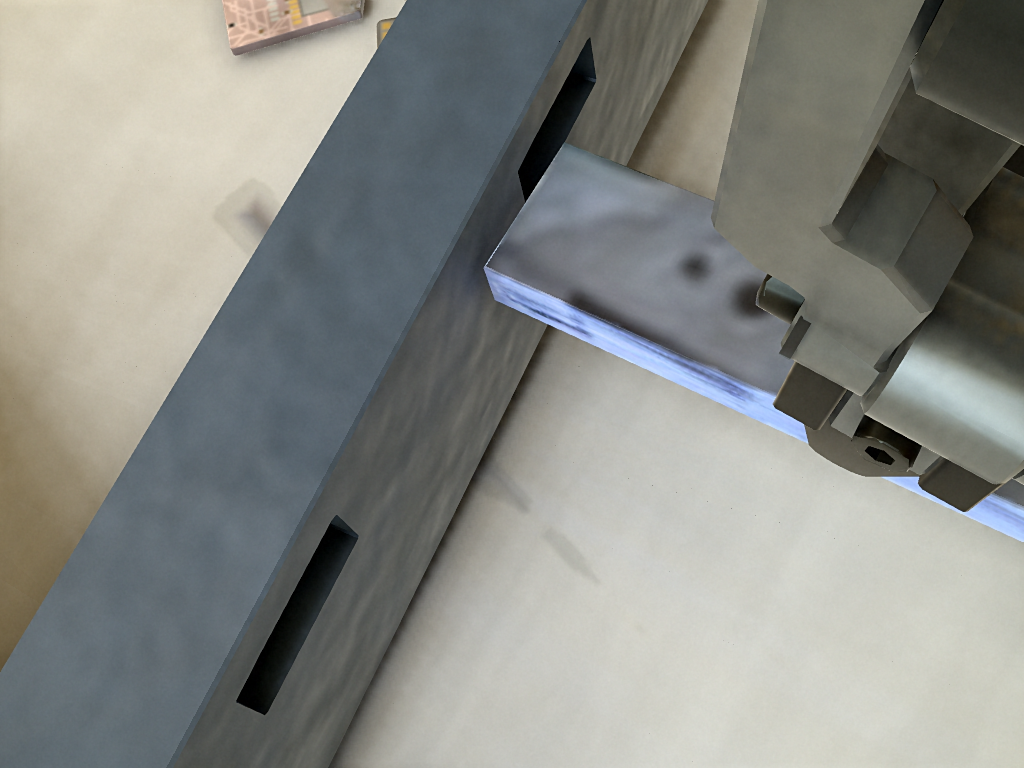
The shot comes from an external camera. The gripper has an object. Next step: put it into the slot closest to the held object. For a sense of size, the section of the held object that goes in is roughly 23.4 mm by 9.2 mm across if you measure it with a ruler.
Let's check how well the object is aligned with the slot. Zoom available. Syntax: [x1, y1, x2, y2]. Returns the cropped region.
[300, 0, 840, 540]
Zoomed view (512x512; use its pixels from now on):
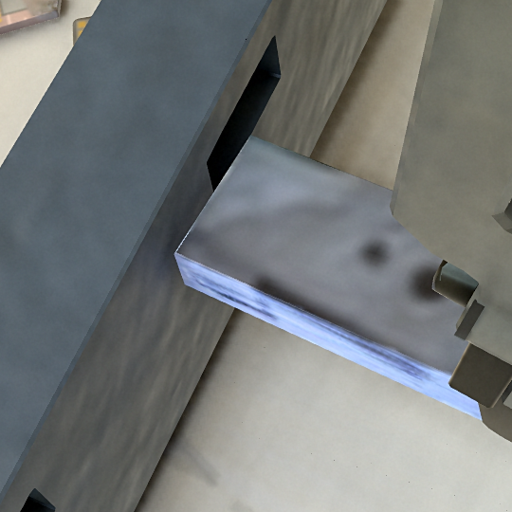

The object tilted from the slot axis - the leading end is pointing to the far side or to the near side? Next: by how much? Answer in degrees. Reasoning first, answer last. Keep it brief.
If it were straight, the object would be seen about 71° from end-on
It's seen about 65° from end-on
Its back end leans 71 - 65 = 6° to the near side, so its leading end points to the far side
Answer: far side, 6 deg

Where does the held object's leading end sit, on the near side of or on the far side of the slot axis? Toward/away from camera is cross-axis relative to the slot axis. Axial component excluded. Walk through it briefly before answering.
Leading end at (216, 207), slot at (245, 116)
Gap along the axis ≈ 2.2 mm
Pushed straight in, it lands at (203, 203)
Its miss has a component of 15.2 px to the near side
Scale that way ≈ 2.2 px/mm
Offset = 15.2 / 2.2 = 6.9 mm
Answer: near side

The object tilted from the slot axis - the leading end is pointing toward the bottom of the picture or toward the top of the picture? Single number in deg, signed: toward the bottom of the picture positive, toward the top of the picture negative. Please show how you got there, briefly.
Leading end at (216, 207)
30 mm back along its center line: (400, 280)
If it were straight, that would be at (408, 271)
The difference has a component of 10.9 px toward the bottom of the picture
At about 7.25 px/mm, that's 10.9 / 7.25 = 1.5 mm
Its back end leans asin(1.5 / 30) = 3° that way, so its leading end points toward the top of the picture
Answer: -3

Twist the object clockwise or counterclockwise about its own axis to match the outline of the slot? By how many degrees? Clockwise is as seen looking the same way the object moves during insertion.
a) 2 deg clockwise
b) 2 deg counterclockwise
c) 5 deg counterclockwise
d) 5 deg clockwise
b

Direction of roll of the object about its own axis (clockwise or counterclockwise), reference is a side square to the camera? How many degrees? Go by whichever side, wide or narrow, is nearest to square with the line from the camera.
clockwise, 28 deg

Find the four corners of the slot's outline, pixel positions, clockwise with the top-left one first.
(275, 31), (281, 77), (215, 202), (206, 161)

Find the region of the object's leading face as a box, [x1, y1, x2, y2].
[169, 131, 258, 284]

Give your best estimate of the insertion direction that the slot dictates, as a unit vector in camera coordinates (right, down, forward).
[-0.90, -0.34, 0.29]

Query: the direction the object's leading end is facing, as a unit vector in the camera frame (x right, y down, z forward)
[-0.84, -0.39, 0.38]

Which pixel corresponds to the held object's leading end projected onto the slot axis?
(258, 120)
